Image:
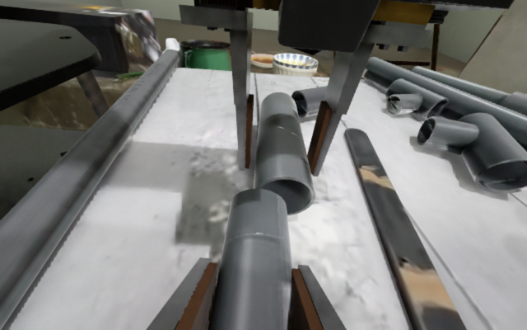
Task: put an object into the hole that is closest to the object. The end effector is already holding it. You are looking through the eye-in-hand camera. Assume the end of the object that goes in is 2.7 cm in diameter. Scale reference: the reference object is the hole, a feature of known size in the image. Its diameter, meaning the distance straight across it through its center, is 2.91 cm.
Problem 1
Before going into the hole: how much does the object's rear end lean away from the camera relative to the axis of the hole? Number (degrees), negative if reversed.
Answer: -4

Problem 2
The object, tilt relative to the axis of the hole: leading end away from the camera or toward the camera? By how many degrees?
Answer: Away, 4°

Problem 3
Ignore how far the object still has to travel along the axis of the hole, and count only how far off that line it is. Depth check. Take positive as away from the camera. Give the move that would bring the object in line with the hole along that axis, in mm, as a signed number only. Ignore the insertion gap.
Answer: +4.8

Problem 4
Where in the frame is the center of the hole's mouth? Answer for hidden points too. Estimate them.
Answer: [283, 197]

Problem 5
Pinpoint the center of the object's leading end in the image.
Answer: [258, 207]

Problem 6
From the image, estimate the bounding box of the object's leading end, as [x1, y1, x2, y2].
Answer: [230, 188, 286, 224]

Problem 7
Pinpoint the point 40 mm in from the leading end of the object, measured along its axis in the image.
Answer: [251, 307]

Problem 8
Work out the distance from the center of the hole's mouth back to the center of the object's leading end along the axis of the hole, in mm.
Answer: 9.9 mm

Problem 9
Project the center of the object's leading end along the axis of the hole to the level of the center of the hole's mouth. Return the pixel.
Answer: [259, 191]
